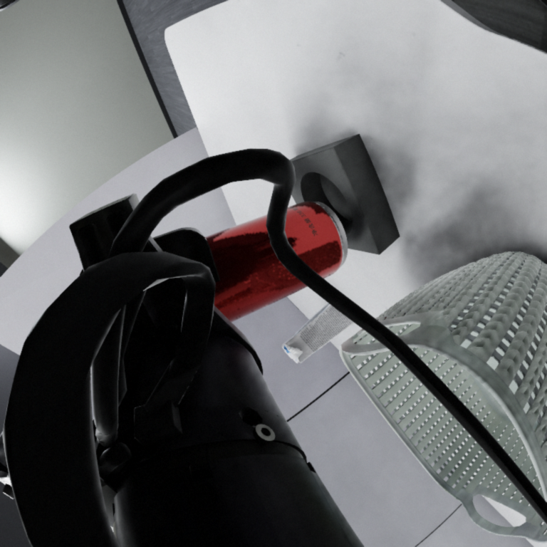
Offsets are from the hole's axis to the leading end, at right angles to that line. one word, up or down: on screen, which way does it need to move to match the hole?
up
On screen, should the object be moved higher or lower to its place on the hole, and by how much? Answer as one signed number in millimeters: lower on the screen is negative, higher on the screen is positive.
+19.2 mm
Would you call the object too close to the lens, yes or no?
Yes
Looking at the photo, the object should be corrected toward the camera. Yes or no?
No
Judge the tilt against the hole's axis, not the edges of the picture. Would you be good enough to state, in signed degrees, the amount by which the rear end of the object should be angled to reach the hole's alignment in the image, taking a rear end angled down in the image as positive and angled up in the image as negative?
+12.1°
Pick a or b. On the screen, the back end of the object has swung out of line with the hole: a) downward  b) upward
b
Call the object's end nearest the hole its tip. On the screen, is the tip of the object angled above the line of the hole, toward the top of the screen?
No
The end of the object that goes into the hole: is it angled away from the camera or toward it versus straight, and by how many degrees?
Away from the camera, 4.9°
